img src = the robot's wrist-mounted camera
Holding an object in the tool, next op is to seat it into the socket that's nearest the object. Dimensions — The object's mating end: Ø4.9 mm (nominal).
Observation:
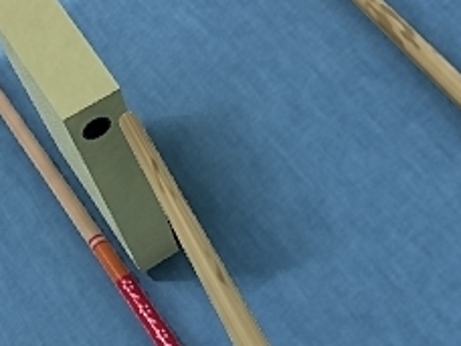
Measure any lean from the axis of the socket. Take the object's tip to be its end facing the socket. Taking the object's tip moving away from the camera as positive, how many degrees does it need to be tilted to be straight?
-8°
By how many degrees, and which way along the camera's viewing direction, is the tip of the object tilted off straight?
8° away from the camera
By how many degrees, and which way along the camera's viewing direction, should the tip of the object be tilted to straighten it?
8° toward the camera
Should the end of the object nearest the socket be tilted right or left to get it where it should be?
left
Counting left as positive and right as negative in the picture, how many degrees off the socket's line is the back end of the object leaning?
5°
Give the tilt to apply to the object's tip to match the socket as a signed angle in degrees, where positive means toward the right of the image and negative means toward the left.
-5°
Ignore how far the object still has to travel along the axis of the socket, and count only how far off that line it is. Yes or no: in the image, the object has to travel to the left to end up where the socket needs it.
Yes
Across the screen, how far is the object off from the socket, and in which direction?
6.4 mm to the right
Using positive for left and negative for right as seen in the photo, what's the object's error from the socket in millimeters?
-6.4 mm
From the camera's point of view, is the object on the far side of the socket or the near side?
The near side
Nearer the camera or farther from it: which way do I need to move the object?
Farther from it.
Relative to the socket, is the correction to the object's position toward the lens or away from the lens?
Away from the lens
